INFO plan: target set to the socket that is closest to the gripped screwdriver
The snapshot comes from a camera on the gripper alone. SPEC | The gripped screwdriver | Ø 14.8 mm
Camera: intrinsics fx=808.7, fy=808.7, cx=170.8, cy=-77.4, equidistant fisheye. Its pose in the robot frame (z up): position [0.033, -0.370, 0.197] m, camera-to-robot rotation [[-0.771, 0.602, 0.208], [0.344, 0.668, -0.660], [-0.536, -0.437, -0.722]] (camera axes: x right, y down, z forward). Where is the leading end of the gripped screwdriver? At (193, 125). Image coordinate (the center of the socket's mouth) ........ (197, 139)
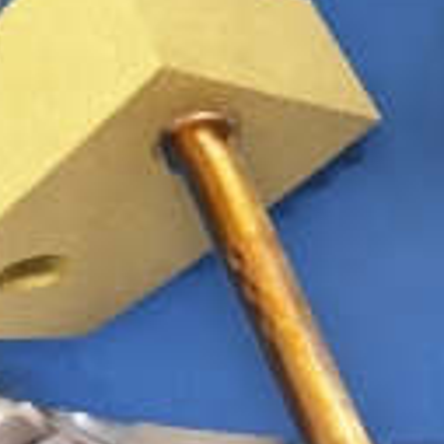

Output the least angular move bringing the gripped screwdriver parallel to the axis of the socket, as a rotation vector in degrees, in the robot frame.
[-2, 0, 0]
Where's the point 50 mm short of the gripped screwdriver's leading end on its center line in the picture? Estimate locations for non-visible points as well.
(304, 375)
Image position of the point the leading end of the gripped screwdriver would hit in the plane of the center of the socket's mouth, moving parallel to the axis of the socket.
(192, 122)
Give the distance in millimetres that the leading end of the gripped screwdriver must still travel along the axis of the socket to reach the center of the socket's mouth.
0.7 mm
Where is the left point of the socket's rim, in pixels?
(151, 159)
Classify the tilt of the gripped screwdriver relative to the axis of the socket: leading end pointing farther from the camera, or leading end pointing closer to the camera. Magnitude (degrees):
farther, 2°
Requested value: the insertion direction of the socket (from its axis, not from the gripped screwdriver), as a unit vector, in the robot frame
[0.00, -1.00, 0.00]
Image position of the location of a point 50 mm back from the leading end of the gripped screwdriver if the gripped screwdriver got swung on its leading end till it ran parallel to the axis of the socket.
(308, 375)
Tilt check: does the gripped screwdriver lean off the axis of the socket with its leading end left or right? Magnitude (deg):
right, 1°
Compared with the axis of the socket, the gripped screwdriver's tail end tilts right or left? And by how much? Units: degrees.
left, 1°
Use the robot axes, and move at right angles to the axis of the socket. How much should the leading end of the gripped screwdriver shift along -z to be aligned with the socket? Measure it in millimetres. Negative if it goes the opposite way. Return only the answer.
6.4
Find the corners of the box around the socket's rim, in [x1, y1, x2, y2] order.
[150, 109, 243, 166]
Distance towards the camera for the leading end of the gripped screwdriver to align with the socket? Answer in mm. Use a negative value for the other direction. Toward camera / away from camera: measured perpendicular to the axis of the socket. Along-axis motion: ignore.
-7.0
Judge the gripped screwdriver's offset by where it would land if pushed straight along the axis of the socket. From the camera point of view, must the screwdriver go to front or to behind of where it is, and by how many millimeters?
To behind, 7.0 mm
